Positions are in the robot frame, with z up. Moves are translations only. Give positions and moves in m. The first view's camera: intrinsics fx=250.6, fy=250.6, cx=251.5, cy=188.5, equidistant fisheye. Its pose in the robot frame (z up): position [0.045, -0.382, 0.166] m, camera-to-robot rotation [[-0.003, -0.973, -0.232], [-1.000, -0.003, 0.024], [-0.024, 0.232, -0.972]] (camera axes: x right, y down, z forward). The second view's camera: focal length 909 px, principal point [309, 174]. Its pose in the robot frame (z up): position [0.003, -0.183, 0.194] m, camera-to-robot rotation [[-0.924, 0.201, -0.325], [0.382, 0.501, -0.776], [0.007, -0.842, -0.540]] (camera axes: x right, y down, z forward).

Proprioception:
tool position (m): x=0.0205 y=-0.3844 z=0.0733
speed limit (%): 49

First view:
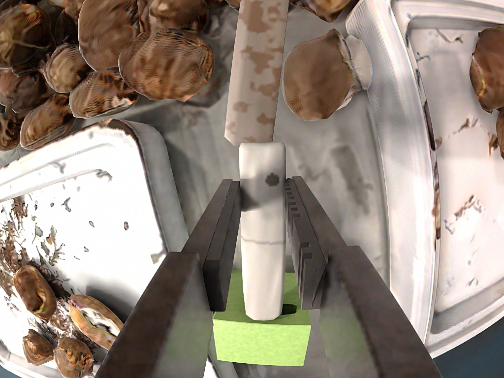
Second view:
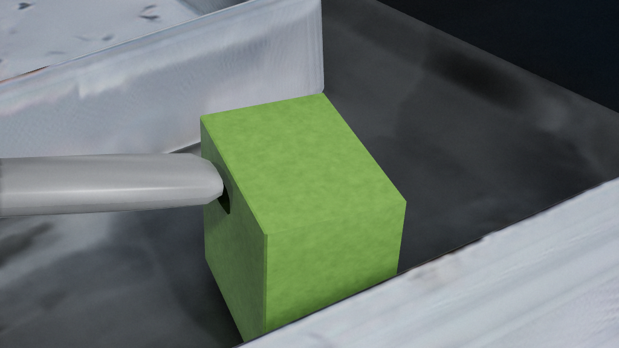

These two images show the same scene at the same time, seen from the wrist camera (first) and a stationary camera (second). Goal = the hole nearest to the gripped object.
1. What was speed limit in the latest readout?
49%
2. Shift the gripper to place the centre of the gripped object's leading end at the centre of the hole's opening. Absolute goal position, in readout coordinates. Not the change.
x=0.0175 y=-0.3948 z=0.0629
